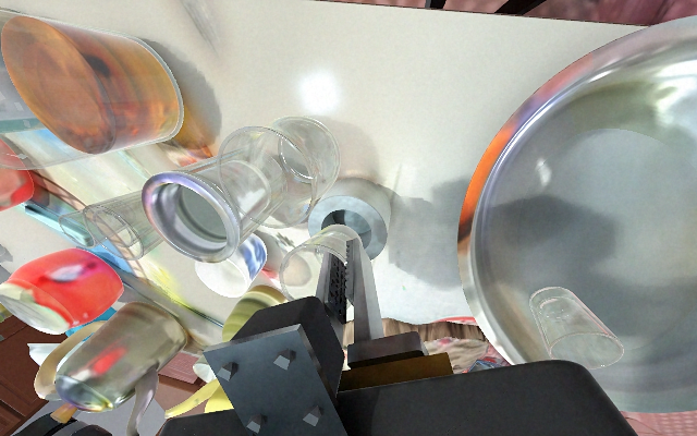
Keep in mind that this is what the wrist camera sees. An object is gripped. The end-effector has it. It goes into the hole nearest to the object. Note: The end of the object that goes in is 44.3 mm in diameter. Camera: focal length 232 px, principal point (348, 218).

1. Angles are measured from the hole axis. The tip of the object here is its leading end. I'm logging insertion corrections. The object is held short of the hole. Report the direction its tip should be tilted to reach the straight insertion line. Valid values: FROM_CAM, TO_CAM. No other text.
TO_CAM

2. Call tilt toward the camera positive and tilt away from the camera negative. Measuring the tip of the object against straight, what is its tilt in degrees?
-12.3°

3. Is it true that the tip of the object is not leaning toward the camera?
Yes

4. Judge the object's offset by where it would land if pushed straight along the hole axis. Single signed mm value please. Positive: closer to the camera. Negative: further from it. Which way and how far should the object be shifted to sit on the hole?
2.3

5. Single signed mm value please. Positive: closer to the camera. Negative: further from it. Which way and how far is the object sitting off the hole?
-2.3

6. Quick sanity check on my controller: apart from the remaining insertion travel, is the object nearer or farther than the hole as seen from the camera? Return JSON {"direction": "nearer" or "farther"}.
{"direction": "farther"}
